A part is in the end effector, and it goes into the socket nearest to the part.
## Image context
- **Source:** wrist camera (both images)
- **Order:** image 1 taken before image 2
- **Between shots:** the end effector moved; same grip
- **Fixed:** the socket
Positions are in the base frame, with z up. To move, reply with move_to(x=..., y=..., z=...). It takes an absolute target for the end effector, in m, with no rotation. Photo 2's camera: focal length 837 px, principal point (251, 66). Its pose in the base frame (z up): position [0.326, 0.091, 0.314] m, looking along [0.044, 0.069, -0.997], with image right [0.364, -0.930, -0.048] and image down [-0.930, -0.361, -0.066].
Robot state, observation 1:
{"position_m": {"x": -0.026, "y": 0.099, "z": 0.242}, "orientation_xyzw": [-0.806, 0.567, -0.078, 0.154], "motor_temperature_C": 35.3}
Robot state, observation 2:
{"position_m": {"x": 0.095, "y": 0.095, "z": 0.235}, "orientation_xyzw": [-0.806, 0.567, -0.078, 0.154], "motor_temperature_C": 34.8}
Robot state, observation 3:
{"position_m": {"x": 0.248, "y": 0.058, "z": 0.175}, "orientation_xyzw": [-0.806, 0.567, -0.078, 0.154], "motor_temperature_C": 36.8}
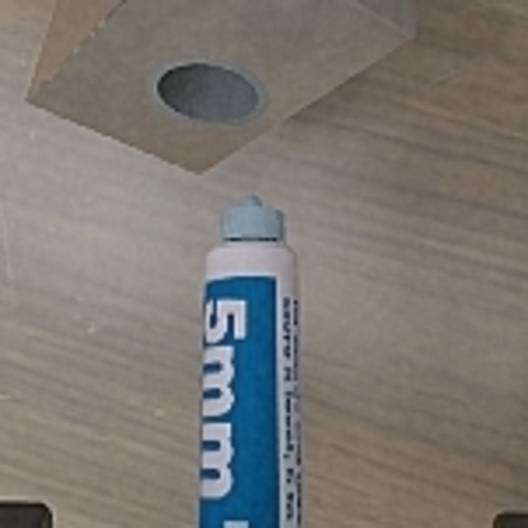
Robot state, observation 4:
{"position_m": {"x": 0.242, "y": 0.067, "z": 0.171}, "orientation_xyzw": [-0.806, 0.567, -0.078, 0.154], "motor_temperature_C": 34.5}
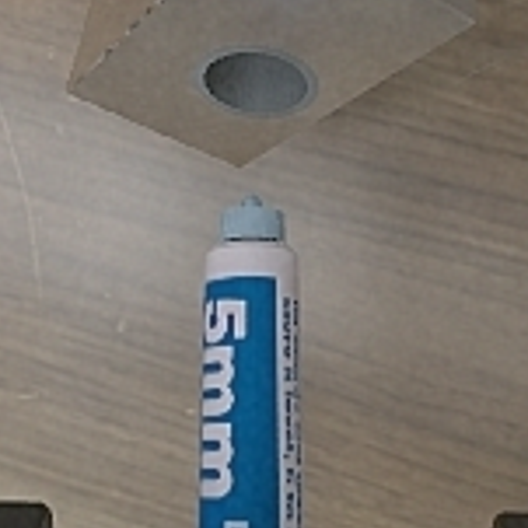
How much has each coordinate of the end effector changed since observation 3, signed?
{"x": -0.006, "y": 0.009, "z": -0.004}
